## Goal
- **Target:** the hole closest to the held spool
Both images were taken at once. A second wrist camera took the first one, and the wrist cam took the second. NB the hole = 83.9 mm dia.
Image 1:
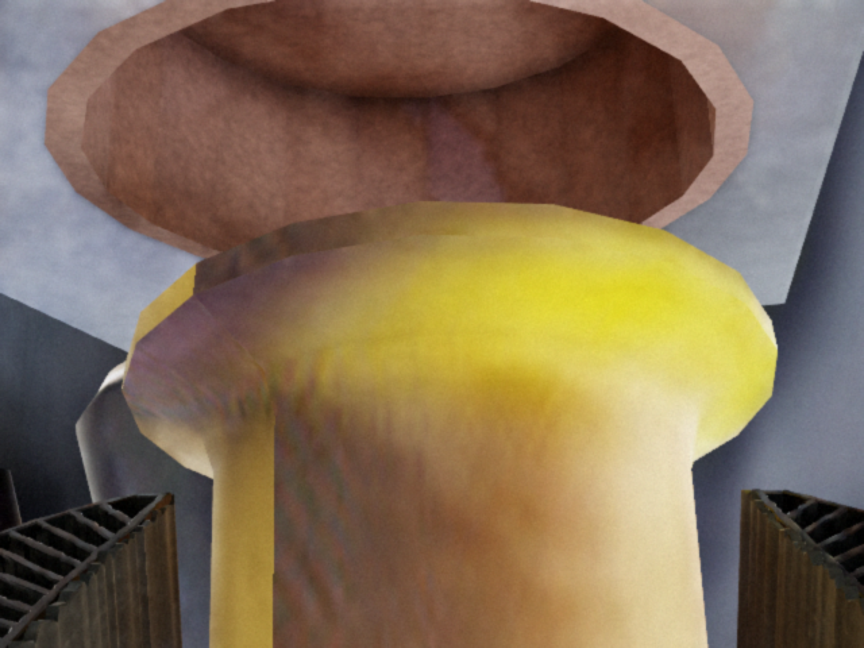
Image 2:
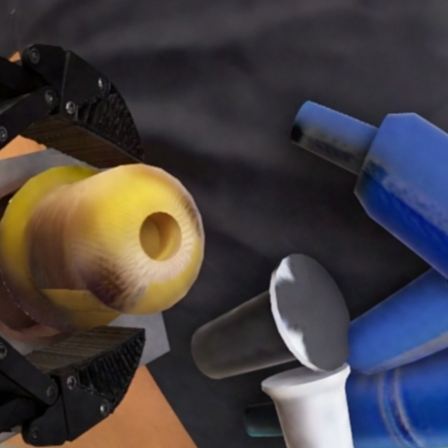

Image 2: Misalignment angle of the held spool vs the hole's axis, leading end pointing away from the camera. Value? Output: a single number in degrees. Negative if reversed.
13
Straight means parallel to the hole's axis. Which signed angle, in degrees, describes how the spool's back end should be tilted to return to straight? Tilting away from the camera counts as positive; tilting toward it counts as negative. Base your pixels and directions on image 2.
+13°
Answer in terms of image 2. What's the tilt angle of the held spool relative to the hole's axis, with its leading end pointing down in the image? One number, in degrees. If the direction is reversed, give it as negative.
1
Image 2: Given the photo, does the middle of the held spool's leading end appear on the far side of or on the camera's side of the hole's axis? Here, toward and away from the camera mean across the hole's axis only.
Far side
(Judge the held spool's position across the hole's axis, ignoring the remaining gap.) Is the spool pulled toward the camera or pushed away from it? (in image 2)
pushed
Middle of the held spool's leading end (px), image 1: [449, 387]
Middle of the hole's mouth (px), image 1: [402, 173]
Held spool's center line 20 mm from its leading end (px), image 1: [455, 531]
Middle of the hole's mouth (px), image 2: [43, 260]
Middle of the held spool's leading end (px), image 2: [75, 248]
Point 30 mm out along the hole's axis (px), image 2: [68, 259]
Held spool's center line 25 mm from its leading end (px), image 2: [91, 245]
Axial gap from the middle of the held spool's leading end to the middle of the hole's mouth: 29.6 mm
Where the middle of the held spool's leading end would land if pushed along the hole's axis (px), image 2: [50, 250]
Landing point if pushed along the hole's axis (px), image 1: [444, 186]
